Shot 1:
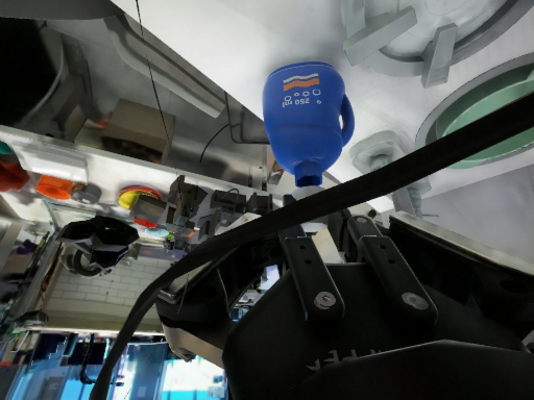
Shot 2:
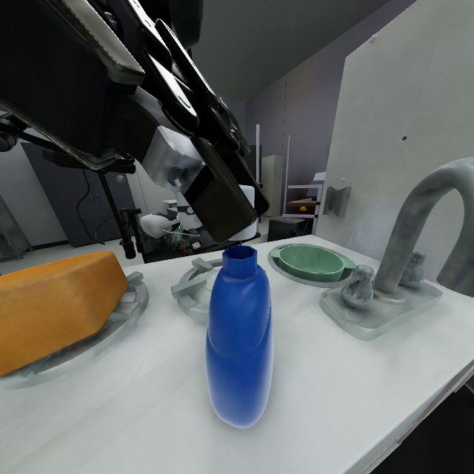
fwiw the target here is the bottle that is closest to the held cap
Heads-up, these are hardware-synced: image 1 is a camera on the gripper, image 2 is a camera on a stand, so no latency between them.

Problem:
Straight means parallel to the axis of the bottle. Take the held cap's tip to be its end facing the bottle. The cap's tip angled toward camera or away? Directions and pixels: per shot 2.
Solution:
away
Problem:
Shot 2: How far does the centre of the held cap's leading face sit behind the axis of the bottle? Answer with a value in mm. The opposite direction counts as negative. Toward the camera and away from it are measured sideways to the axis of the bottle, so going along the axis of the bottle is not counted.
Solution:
1.2
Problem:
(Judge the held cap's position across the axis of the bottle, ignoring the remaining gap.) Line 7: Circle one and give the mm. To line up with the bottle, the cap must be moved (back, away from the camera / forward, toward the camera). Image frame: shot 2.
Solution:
Forward, toward the camera, 1.2 mm
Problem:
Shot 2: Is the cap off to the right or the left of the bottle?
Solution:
It's off to the left.
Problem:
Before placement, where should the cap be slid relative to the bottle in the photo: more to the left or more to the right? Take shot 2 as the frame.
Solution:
It should be slid more to the right.
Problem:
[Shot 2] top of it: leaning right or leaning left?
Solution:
right
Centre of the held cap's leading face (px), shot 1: [310, 194]
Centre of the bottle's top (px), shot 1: [308, 182]
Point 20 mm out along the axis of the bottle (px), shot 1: [311, 207]
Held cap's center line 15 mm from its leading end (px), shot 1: [311, 215]
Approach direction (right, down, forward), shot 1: [0.00, -0.86, 0.51]
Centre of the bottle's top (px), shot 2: [239, 252]
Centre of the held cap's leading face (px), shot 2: [232, 231]
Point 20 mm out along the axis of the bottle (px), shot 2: [238, 217]
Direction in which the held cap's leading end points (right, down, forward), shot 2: [-0.06, 0.92, 0.39]
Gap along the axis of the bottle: 12.1 mm
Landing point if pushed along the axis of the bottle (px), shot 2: [233, 251]
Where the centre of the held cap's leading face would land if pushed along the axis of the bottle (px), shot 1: [308, 179]
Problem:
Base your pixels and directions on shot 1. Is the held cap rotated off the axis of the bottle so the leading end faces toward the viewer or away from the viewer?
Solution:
Toward
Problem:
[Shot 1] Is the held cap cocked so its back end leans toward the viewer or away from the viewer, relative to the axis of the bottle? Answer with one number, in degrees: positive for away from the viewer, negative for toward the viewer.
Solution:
6
